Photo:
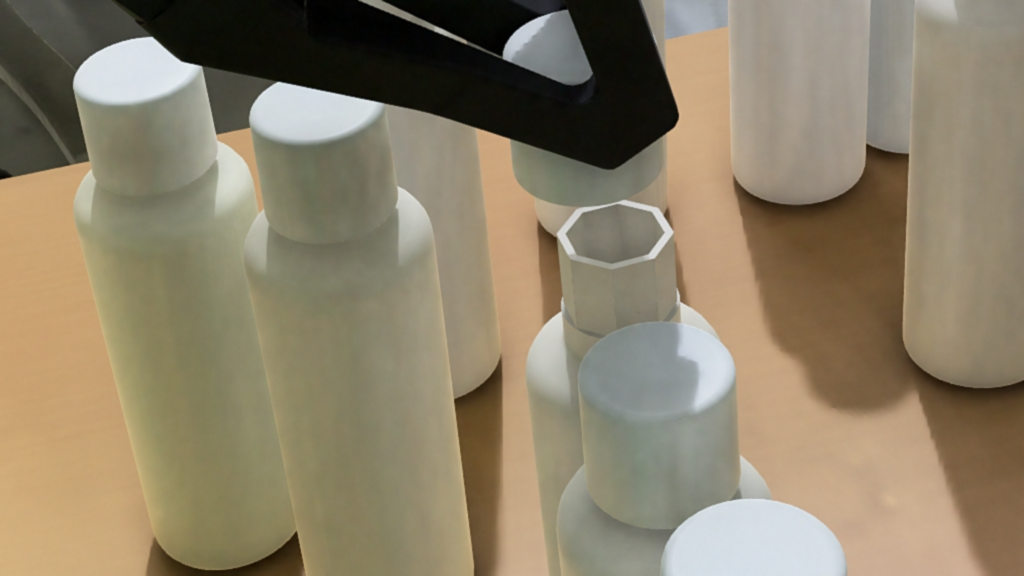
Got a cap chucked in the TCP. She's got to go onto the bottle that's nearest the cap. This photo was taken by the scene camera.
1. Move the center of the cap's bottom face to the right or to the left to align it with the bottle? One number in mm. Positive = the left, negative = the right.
-4
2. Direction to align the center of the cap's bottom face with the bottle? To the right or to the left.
right
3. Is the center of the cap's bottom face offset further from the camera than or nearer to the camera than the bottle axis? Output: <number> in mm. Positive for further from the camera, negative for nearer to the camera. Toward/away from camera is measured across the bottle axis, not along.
-3
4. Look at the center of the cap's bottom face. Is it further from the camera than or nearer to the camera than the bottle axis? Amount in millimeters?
3 mm nearer
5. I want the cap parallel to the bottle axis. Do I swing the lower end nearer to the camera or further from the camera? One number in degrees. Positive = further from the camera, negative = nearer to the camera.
0
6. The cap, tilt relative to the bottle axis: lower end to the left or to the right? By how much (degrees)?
0 deg
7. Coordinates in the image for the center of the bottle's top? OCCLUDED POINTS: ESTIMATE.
[615, 233]
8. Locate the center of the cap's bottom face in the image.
[588, 163]
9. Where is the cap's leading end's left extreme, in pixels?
[512, 169]
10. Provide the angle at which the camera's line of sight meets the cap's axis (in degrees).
55
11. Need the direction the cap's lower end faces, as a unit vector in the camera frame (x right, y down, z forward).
[0.09, 0.78, 0.62]
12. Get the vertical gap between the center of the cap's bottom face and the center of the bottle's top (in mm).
17
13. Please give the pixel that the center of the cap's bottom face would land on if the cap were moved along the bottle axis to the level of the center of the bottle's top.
[595, 245]
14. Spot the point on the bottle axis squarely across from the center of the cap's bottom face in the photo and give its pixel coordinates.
[609, 151]
